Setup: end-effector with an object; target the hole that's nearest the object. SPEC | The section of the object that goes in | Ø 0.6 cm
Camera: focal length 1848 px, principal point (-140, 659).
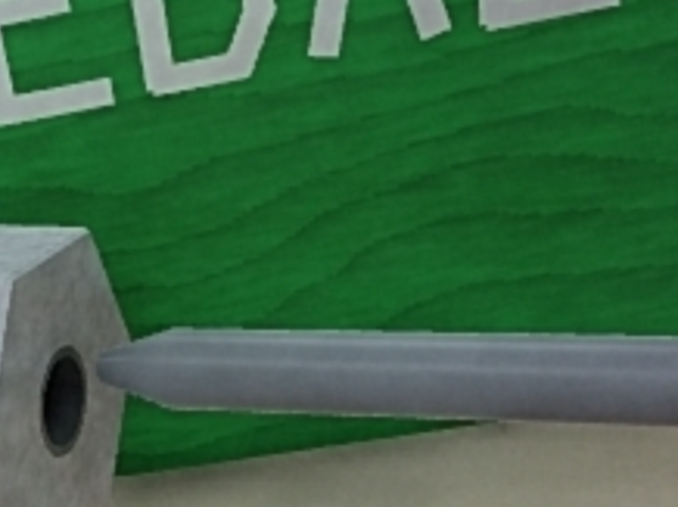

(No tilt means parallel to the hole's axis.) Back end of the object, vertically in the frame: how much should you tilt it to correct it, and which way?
2.0°, down
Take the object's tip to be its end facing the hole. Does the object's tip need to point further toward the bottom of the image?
No
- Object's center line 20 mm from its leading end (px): (359, 373)
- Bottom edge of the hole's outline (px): (59, 447)
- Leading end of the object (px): (99, 366)
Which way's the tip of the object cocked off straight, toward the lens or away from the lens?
Toward
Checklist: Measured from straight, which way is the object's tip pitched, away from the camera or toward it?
The tip is pitched 2.6° toward the camera.
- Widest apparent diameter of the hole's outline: 92 px
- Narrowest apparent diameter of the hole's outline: 39 px
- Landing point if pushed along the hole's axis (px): (68, 364)
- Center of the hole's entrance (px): (63, 401)
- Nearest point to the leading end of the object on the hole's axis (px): (94, 403)
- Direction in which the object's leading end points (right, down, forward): [-0.87, -0.10, 0.47]
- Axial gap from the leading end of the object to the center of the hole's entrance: 0.0026 m
